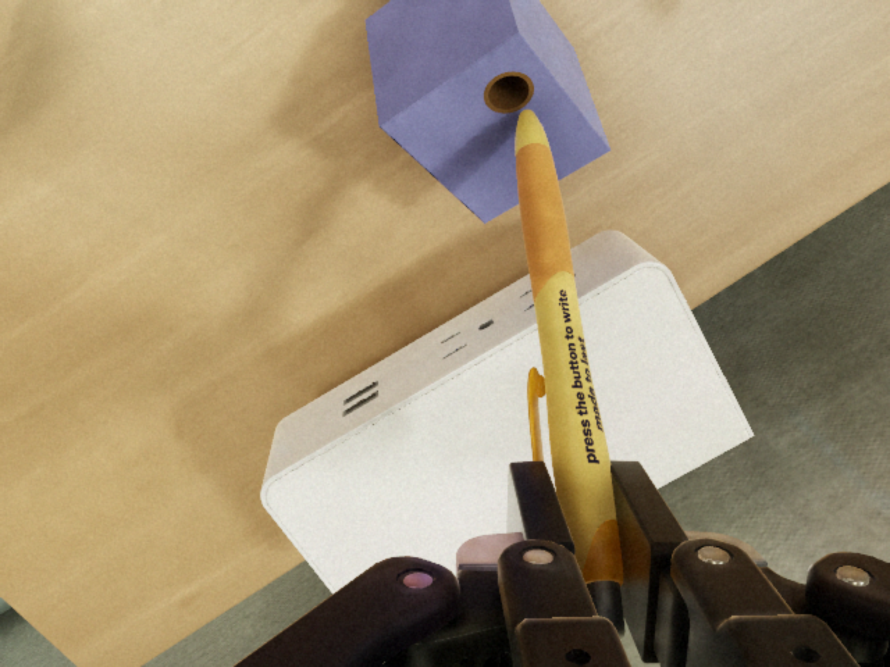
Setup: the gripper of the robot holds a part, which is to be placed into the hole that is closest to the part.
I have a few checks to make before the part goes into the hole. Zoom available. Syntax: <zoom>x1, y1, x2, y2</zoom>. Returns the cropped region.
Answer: <zoom>410, 40, 590, 220</zoom>
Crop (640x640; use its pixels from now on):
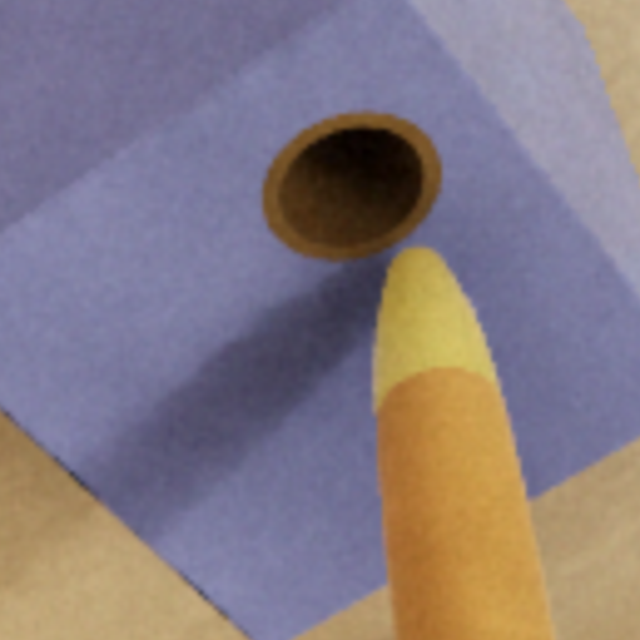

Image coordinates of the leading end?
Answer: (416, 265)

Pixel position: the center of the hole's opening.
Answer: (351, 187)

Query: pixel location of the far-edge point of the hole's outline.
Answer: (367, 242)

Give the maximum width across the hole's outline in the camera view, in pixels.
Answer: 149 px

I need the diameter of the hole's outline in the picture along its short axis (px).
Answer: 115 px

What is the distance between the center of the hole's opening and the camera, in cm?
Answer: 23.3 cm

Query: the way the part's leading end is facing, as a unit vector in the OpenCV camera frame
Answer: [-0.05, -0.82, 0.57]

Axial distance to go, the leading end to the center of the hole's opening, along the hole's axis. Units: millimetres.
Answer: 3 mm

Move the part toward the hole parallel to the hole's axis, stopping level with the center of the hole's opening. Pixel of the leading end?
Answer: (408, 239)

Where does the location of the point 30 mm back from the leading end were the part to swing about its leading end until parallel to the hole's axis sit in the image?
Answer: (497, 546)

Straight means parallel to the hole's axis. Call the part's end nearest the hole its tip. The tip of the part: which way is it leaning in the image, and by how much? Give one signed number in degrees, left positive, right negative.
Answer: -5°

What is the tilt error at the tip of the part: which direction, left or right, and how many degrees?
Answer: Right, 5°

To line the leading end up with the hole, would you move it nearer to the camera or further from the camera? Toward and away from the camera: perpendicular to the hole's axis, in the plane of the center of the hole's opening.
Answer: nearer

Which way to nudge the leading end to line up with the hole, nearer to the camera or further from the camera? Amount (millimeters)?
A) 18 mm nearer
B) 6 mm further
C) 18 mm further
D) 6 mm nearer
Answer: D
